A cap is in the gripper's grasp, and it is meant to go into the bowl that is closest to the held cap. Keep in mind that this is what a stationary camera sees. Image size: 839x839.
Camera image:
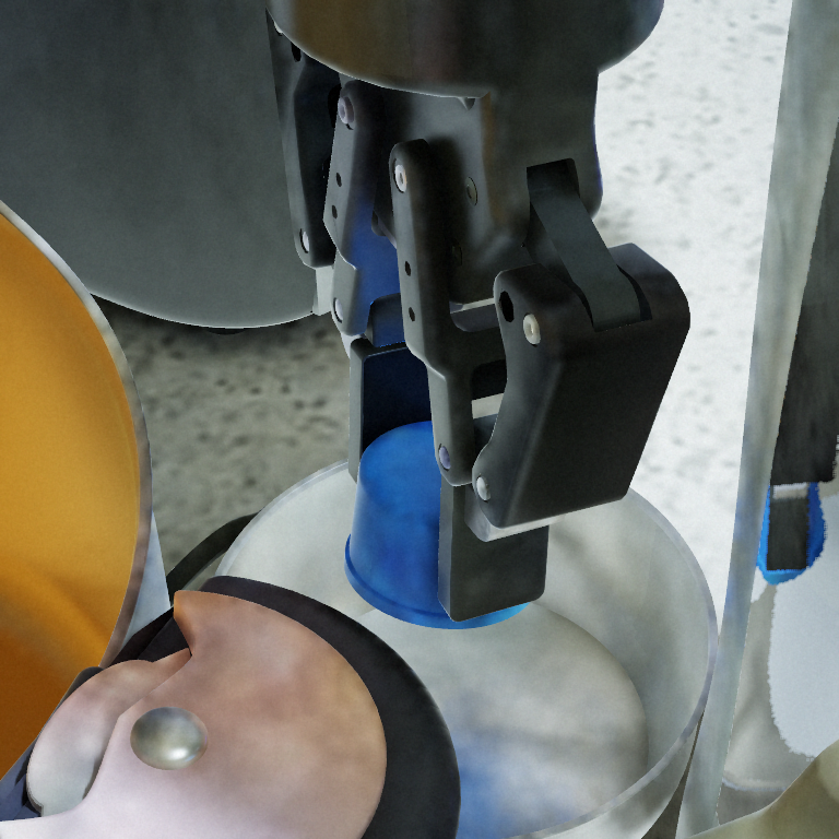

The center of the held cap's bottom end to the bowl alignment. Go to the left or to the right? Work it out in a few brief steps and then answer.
Leading end at (441, 568), bowl at (458, 627)
Gap along the axis ≈ 7.8 mm
Pushed straight in, it lands at (442, 591)
Its miss has a component of 14.9 px to the left
Scale that way ≈ 4.61 px/mm
Offset = 14.9 / 4.61 = 3.2 mm
Answer: Right

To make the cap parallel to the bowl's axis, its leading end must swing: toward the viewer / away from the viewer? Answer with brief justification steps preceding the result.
Leading end at (441, 568)
10 mm back along its center line: (446, 531)
If it were straight, that would be at (440, 539)
The difference has a component of 8.2 px away from the viewer
At about 3.59 px/mm, that's 8.2 / 3.59 = 2.3 mm
Its top leans asin(2.3 / 10) = 13° that way, so its leading end points toward the viewer
Answer: Away

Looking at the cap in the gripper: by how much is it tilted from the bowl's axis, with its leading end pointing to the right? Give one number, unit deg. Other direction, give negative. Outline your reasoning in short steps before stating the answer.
Leading end at (441, 568)
10 mm back along its center line: (446, 531)
If it were straight, that would be at (440, 539)
The difference has a component of 5.4 px to the right
At about 4.69 px/mm, that's 5.4 / 4.69 = 1.2 mm
Its top leans asin(1.2 / 10) = 7° that way, so its leading end points to the left
Answer: -7

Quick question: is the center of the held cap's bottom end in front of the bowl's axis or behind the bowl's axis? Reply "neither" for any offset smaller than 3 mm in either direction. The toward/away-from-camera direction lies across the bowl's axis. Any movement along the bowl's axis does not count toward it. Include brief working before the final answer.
Leading end at (441, 568), bowl at (458, 627)
Gap along the axis ≈ 7.8 mm
Pushed straight in, it lands at (442, 591)
Its miss has a component of 36.7 px away from the viewer
Scale that way ≈ 3.63 px/mm
Offset = 36.7 / 3.63 = 10.1 mm
Answer: Behind

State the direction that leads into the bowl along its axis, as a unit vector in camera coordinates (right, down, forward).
[0.02, 0.68, 0.73]

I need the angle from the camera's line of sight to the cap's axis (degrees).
53

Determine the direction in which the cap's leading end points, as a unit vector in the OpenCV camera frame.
[-0.09, 0.83, 0.55]
